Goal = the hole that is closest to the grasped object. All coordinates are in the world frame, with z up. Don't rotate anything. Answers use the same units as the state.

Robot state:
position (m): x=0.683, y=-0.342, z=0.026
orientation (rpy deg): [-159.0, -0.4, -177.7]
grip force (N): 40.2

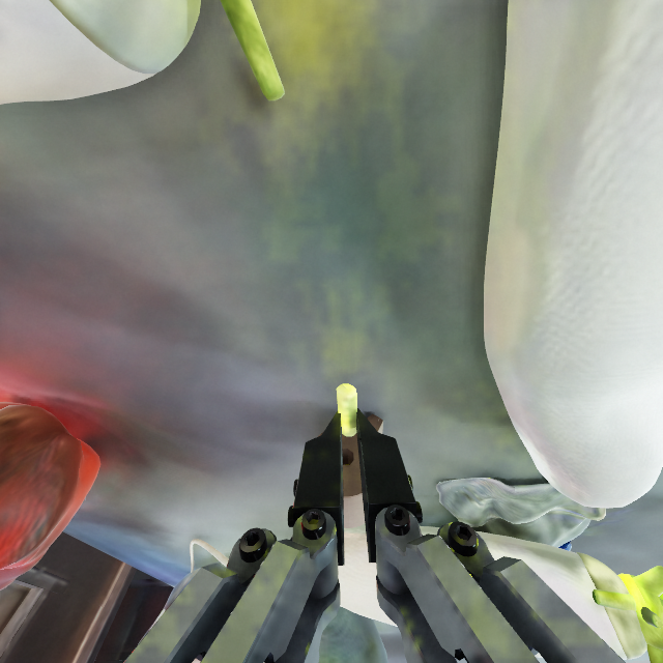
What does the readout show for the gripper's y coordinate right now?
-0.342
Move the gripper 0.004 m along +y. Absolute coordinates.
x=0.683, y=-0.338, z=0.026
